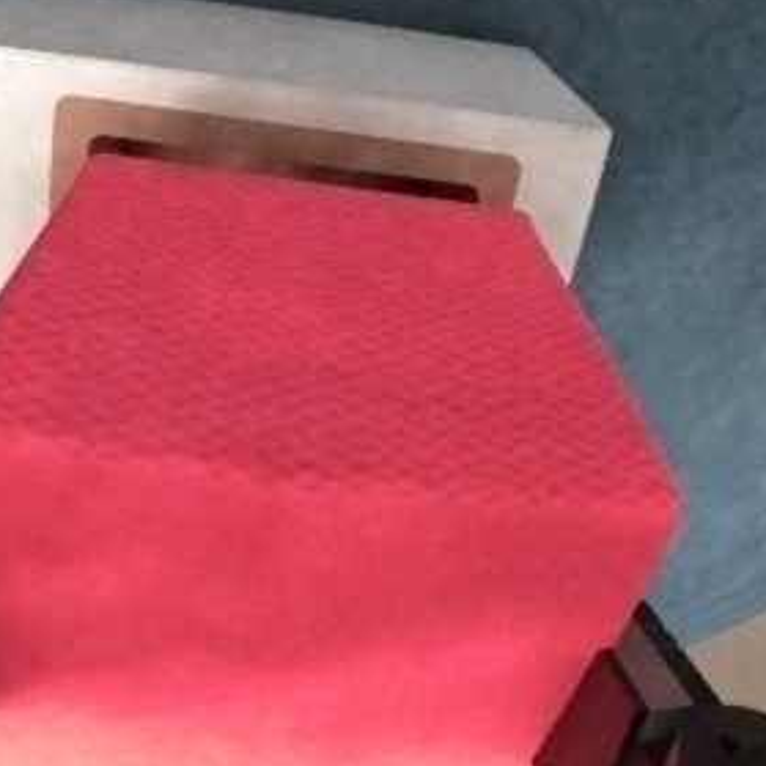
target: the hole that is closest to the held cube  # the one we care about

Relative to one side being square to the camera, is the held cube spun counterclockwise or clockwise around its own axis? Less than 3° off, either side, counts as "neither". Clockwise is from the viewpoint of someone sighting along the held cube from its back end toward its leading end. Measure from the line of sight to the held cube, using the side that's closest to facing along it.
clockwise

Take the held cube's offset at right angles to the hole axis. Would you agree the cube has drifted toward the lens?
Yes

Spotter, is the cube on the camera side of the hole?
Yes

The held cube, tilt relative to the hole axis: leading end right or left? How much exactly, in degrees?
1° right

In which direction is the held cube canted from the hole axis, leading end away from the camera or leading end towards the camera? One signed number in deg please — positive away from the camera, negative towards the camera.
1

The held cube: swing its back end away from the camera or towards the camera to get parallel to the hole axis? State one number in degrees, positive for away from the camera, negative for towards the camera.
1

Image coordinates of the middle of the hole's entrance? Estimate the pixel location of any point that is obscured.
[262, 331]

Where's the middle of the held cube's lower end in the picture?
[283, 366]

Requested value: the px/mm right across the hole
5.2

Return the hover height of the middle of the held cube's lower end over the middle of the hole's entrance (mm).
20.0

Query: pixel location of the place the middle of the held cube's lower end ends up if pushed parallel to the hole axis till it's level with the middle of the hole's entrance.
[283, 306]
